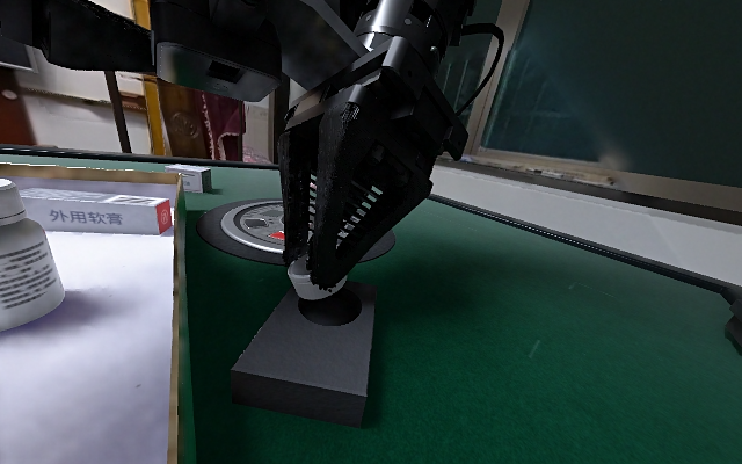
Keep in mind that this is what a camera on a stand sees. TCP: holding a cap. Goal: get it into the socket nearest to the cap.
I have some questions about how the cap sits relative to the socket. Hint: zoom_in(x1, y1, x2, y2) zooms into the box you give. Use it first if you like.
zoom_in(280, 230, 440, 390)
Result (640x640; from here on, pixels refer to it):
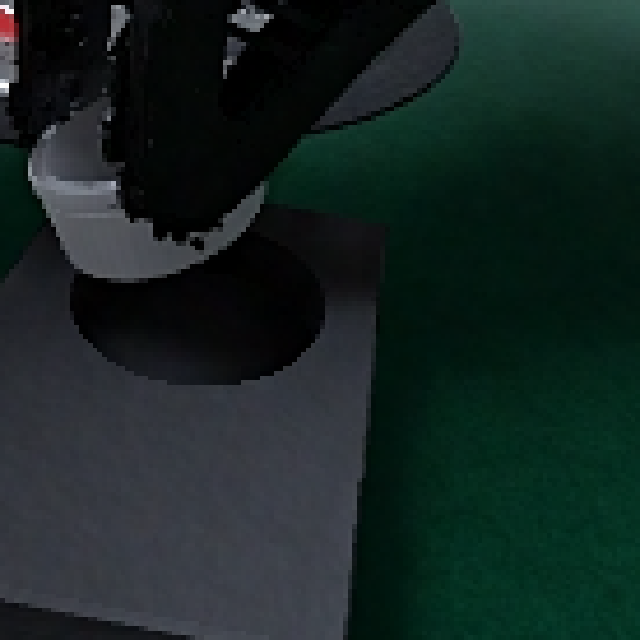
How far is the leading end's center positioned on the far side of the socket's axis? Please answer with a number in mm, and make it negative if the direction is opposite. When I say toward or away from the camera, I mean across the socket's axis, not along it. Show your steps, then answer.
Leading end at [169, 215], socket at [201, 294]
Gap along the axis ≈ 7.5 mm
Pushed straight in, it lands at [164, 257]
Its miss has a component of 34.0 px away from the camera
Scale that way ≈ 4.26 px/mm
Offset = 34.0 / 4.26 = 8.0 mm
=> 8.0
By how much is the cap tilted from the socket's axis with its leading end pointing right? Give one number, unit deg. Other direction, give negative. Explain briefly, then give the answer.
Leading end at [169, 215]
10 mm back along its center line: [148, 158]
If it were straight, that would be at [175, 155]
The difference has a component of 26.6 px left
At about 7.1 px/mm, that's 26.6 / 7.1 = 3.7 mm
Its top leans asin(3.7 / 10) = 22° that way, so its leading end points right
=> 22
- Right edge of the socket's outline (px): [325, 303]
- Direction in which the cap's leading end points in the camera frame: [0.21, 0.90, 0.39]
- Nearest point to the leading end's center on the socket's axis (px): [206, 250]
